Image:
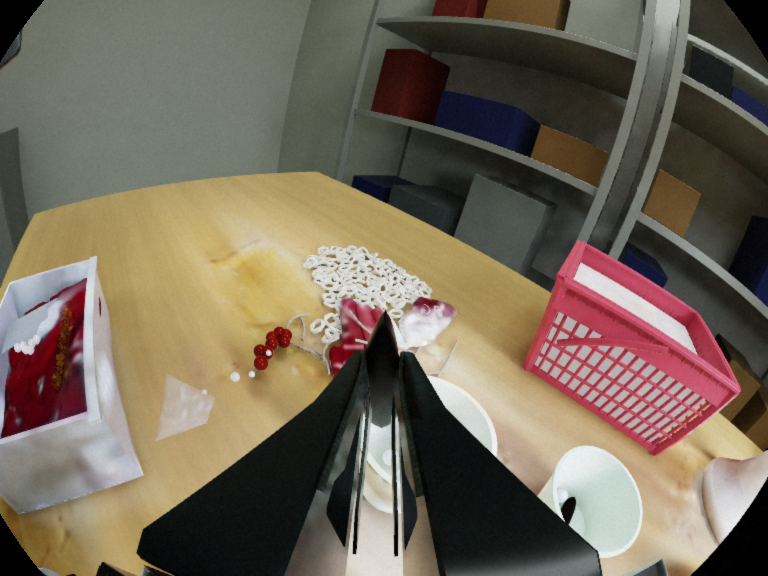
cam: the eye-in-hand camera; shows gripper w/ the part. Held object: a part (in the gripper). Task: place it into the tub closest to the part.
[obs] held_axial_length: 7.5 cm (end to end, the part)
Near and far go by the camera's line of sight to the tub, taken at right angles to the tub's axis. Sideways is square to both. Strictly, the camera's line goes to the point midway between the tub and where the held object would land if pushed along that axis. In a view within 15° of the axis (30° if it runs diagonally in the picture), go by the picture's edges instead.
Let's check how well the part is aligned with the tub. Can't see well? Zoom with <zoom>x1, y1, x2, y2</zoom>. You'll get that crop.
<zoom>260, 196, 640, 576</zoom>
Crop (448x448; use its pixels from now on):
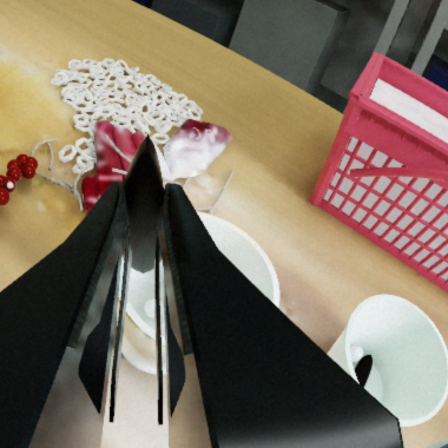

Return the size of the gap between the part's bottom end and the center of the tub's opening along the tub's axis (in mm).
2.8 mm

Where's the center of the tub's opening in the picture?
(201, 274)

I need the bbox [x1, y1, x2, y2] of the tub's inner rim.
[120, 214, 273, 348]

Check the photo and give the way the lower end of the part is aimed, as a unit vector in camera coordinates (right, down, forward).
[-0.01, 0.73, 0.69]

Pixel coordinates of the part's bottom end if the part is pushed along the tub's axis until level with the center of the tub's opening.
(141, 270)

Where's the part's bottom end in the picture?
(143, 266)

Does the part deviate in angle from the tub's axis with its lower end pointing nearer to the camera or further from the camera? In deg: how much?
Further, 16°

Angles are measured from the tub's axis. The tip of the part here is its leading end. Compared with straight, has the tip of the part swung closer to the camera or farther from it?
farther

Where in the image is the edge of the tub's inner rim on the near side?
(169, 340)

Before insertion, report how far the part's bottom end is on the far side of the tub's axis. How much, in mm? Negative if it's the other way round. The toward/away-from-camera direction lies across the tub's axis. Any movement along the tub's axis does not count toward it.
-11.8
